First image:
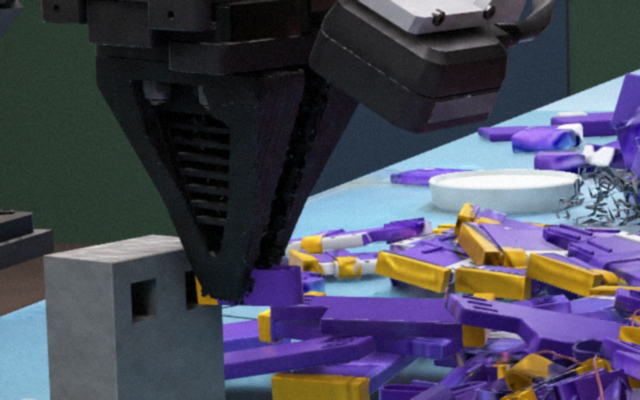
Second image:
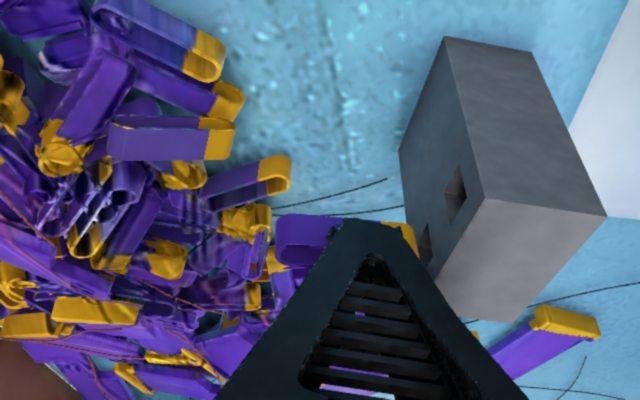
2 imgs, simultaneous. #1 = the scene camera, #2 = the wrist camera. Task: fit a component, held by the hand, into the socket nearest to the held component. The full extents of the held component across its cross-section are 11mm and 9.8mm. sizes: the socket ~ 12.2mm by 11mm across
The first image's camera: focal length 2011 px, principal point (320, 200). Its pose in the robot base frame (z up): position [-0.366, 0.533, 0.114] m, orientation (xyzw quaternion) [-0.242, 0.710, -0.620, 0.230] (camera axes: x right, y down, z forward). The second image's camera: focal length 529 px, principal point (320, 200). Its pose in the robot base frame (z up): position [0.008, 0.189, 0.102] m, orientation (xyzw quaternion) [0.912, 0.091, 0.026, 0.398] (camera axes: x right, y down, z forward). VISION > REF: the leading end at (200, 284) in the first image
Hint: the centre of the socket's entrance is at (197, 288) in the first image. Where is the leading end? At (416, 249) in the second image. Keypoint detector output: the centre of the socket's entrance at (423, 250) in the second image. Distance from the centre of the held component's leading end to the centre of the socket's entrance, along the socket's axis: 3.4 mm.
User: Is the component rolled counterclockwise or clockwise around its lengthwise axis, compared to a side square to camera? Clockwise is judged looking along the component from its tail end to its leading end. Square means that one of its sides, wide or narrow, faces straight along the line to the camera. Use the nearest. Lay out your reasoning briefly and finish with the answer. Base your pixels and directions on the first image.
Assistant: Across its leading end, its midline runs from (198, 267) to (202, 301)
Square to the camera, that would run from (200, 266) to (199, 302)
So it's rolled about 10° counterclockwise
Answer: counterclockwise

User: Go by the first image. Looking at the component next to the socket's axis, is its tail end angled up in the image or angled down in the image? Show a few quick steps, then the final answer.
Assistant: Leading end at (200, 284)
30 mm back along its center line: (272, 285)
If it were straight, that would be at (273, 292)
The difference has a component of 6.8 px up in the image
At about 3.31 px/mm, that's 6.8 / 3.31 = 2.1 mm
Its tail end leans asin(2.1 / 30) = 4° that way, so its leading end points down in the image
Answer: up

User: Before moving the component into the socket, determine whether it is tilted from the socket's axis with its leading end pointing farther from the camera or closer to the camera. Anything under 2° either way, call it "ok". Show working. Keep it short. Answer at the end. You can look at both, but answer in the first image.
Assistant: Leading end at (200, 284)
30 mm back along its center line: (272, 285)
If it were straight, that would be at (273, 292)
The difference has a component of 1.2 px closer to the camera
At about 2.12 px/mm, that's 1.2 / 2.12 = 0.6 mm
Its tail end leans asin(0.6 / 30) = 1° that way, so its leading end points farther from the camera
Answer: ok

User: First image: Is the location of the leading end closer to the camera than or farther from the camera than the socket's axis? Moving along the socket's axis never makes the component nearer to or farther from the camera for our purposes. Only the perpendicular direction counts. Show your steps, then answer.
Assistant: The first image: leading end at (200, 284), socket at (197, 288)
The second image: leading end at (416, 249), socket at (423, 250)
Let g be the gap along the axis, d the offset away from the first image's camera, and s the offset downward in the first image
s ≈ -1.4 mm
In the first image it looks 0.7 mm out along the axis: 0.74 g + 0.67 d = 0.7
In the second image it looks 2.2 mm out along the axis: 0.95 g + 0.29 d + 0.14 s = 2.2
Solving: g = 3.3 mm, d = -2.6 mm
Answer: closer

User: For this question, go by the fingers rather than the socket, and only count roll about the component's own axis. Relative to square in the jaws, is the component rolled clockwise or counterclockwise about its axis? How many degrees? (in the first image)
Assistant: 0°

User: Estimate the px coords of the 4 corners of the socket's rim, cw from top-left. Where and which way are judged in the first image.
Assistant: (184, 271), (208, 266), (210, 304), (186, 310)

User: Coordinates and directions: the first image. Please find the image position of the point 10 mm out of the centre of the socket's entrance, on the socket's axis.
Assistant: (221, 291)

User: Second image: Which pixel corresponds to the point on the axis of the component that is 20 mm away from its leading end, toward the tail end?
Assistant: (347, 244)

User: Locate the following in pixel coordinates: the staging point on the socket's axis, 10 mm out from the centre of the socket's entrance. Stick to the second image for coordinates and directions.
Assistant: (390, 246)

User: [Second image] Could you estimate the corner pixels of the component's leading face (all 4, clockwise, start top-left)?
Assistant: (416, 227), (423, 258), (415, 272), (409, 242)

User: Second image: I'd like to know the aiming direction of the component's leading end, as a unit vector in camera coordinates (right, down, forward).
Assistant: [0.98, 0.09, 0.17]

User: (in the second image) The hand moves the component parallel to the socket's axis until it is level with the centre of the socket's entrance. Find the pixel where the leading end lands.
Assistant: (427, 251)

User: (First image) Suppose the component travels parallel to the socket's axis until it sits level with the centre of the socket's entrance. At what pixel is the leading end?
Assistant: (192, 283)

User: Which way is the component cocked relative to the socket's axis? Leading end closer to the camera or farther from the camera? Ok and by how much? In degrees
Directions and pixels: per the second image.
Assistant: 3° farther

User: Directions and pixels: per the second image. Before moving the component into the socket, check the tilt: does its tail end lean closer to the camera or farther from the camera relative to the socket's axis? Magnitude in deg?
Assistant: 3° closer

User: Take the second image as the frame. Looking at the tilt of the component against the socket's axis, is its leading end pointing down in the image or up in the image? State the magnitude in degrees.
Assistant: 3° up

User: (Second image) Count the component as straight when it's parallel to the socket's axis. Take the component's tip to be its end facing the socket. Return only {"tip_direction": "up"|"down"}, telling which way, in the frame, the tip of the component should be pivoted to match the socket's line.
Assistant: {"tip_direction": "down"}
